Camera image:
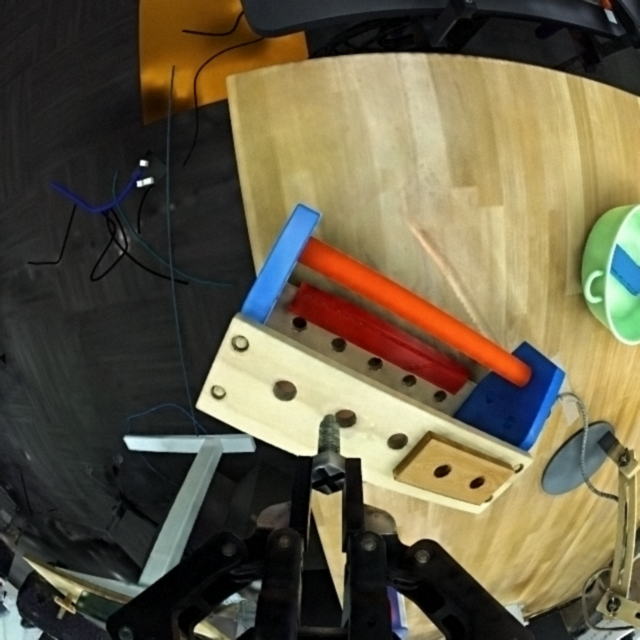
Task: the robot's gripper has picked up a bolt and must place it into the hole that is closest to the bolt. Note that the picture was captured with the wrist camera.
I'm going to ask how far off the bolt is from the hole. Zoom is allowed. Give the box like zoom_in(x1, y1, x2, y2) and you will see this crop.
zoom_in(280, 350, 400, 470)
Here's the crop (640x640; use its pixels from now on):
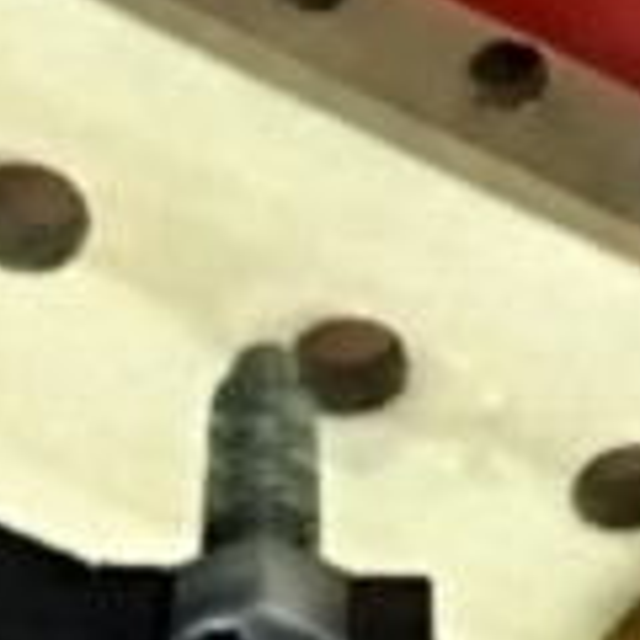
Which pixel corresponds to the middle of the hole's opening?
(347, 368)
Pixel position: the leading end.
(264, 368)
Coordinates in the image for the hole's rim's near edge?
(346, 318)
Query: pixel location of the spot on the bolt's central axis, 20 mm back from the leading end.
(262, 477)
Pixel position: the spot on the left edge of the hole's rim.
(285, 370)
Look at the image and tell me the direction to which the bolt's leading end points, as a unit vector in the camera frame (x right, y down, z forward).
[0.04, -0.26, 0.97]
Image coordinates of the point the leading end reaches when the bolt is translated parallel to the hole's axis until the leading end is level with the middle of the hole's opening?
(265, 311)
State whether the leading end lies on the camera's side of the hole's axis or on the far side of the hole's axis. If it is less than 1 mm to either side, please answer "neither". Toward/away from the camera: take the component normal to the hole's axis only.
camera's side
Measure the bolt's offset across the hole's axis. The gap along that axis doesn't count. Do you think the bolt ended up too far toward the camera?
Yes
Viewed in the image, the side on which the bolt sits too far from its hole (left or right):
Left
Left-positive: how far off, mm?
9.1 mm
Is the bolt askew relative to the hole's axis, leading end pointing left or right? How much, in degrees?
0°
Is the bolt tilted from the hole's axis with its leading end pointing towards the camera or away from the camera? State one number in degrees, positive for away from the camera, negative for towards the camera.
5
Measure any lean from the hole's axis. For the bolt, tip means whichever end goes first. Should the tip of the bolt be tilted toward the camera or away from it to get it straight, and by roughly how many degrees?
Toward the camera, 5°
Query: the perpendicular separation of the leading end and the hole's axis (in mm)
12.3
